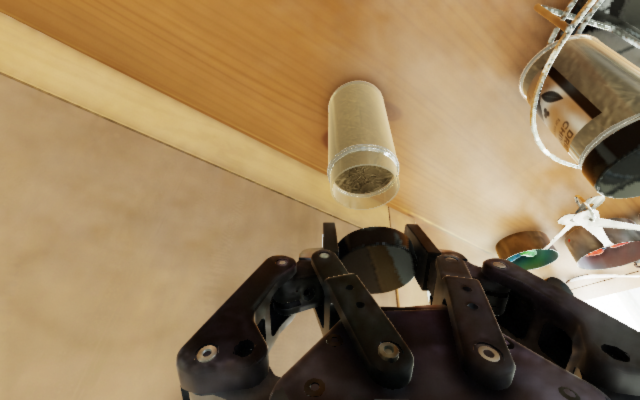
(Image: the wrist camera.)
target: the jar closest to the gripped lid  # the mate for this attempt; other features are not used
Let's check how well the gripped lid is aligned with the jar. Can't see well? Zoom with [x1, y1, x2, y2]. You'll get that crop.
[280, 130, 460, 310]
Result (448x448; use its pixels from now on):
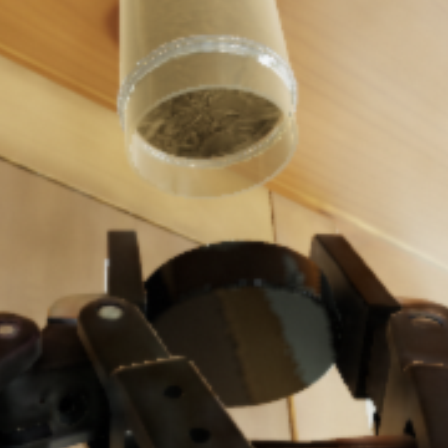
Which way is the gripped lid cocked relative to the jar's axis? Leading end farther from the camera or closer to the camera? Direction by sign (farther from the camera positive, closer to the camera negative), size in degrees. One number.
10
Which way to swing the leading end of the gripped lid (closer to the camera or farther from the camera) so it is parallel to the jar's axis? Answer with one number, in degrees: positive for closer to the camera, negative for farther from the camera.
10
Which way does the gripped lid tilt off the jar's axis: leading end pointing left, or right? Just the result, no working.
left
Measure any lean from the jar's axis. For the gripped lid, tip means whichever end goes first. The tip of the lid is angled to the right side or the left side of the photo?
It is angled to the left side.
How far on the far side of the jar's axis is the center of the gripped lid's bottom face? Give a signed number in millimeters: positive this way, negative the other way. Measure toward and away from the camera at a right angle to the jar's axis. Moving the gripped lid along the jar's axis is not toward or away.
22.6
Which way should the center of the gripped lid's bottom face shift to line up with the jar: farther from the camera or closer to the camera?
closer
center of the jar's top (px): (210, 147)
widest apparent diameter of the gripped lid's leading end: 197 px
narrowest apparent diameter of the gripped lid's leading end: 125 px
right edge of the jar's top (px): (299, 137)
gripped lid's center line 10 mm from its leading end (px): (237, 343)
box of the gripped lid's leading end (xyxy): [134, 239, 330, 365]
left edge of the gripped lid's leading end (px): (135, 318)
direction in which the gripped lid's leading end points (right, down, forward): [0.01, -0.64, 0.77]
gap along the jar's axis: 30.2 mm
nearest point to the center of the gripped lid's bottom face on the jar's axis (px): (222, 255)
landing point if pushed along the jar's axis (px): (219, 204)
